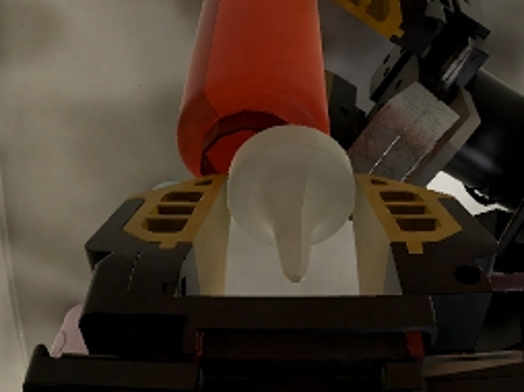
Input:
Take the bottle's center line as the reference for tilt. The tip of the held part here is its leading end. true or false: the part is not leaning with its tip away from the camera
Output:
false
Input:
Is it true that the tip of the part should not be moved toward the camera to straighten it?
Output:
No
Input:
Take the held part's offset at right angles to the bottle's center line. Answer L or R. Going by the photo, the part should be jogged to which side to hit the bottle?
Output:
L
